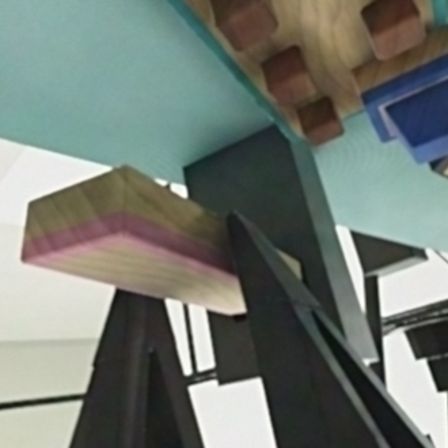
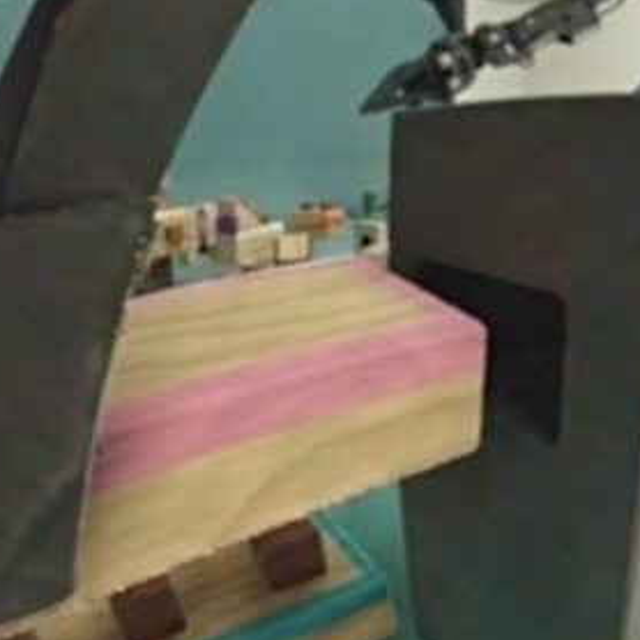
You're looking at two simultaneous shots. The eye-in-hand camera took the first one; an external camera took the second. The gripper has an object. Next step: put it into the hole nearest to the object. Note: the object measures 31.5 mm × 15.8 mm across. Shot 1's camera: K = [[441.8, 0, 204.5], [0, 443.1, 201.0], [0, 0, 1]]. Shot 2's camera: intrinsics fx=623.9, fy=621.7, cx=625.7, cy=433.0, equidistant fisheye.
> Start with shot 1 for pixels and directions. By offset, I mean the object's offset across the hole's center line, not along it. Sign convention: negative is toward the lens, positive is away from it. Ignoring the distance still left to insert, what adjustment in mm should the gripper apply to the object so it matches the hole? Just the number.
2.2

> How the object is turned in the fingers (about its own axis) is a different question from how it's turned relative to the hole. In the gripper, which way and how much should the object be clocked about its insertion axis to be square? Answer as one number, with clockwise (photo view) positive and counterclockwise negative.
-7°

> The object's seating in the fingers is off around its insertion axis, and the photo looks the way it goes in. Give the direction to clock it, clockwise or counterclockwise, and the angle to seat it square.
counterclockwise, 7°

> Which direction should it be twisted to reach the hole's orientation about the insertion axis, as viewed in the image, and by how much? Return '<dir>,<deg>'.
counterclockwise,7

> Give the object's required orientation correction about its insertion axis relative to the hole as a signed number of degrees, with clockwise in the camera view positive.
-7°

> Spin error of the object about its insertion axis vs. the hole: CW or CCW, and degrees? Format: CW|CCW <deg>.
CW 7
